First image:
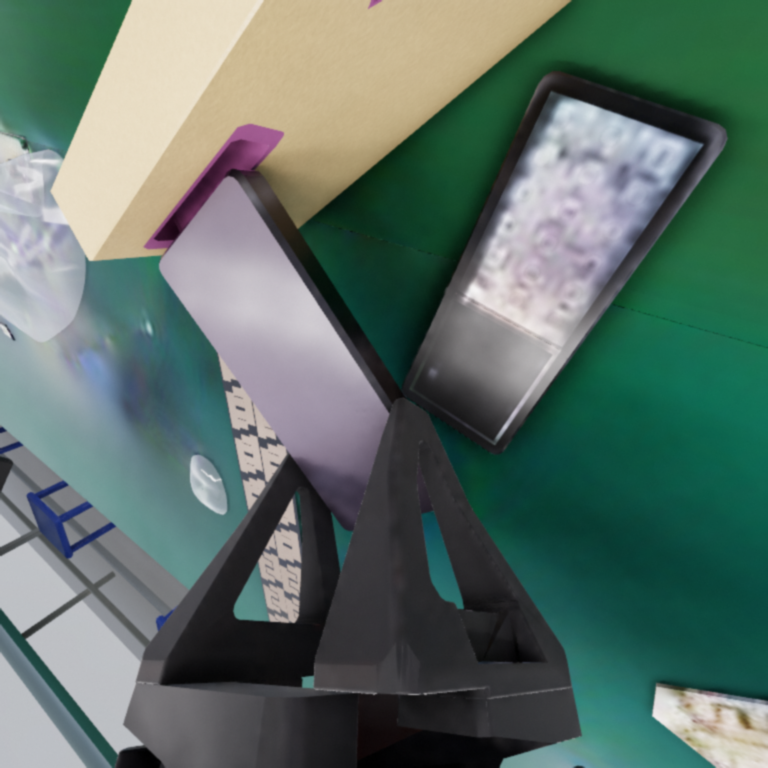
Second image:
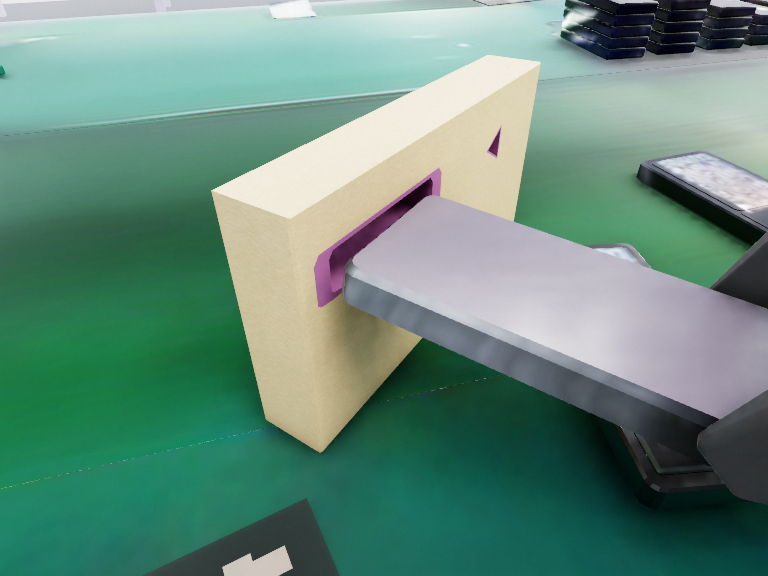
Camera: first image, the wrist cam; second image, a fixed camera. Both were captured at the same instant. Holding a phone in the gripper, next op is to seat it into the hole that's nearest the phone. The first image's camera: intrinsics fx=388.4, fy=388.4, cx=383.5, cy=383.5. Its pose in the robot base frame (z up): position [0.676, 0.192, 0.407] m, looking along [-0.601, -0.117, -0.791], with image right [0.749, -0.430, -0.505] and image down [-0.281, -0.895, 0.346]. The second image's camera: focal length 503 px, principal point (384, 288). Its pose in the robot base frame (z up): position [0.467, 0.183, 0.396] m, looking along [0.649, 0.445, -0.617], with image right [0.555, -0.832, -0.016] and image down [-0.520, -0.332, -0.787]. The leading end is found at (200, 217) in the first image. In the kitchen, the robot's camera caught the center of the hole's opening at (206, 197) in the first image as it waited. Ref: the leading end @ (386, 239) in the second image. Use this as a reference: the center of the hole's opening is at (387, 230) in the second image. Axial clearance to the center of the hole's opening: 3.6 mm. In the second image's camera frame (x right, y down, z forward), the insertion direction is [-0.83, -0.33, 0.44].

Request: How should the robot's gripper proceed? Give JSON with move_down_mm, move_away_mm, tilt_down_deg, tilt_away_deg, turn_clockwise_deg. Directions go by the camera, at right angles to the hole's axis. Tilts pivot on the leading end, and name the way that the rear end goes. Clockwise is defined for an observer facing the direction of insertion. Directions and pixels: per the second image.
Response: {"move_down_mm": -2.5, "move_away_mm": 5.5, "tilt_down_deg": -2, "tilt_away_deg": -7, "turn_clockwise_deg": -4}

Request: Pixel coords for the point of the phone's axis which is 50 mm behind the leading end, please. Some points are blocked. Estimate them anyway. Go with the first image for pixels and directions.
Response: (287, 346)

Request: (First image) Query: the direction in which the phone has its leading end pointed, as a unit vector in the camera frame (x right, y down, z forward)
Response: [-0.54, -0.83, -0.15]

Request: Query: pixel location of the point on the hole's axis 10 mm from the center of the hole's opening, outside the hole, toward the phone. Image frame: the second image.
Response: (415, 240)

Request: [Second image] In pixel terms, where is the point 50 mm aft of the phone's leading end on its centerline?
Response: (556, 305)

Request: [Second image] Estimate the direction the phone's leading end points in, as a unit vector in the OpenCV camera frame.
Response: [-0.87, -0.37, 0.33]

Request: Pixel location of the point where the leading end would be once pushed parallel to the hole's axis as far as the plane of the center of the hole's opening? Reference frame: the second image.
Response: (376, 235)

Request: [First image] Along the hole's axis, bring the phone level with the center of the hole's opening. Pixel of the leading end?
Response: (195, 207)
